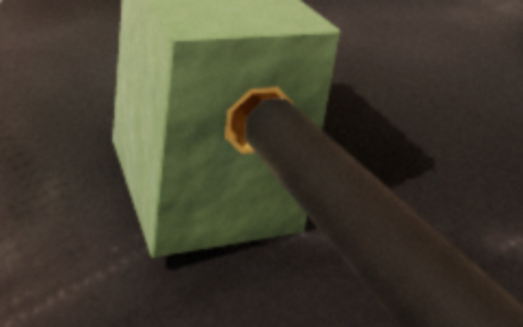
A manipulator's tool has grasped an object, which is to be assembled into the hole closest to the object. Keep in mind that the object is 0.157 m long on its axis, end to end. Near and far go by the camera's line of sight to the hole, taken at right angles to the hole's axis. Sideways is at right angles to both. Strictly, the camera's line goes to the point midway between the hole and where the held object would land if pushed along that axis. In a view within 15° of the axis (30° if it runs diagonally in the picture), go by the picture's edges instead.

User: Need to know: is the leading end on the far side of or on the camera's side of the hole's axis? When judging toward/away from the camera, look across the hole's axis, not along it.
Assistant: camera's side

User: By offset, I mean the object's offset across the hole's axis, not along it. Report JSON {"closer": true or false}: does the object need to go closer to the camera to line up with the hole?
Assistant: {"closer": false}

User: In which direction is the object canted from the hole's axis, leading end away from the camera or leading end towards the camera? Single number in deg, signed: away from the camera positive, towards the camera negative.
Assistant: 8.3

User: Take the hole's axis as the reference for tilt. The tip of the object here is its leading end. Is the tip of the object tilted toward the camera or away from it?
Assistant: away

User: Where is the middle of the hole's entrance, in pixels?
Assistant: (259, 120)

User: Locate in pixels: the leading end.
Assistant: (269, 123)

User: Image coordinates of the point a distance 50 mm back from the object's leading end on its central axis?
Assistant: (399, 256)

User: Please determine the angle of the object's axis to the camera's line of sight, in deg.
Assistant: 34.4°

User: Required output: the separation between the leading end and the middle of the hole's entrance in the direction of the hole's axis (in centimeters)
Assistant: 0.7 cm

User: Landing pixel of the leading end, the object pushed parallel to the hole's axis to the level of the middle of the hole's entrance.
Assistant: (258, 108)
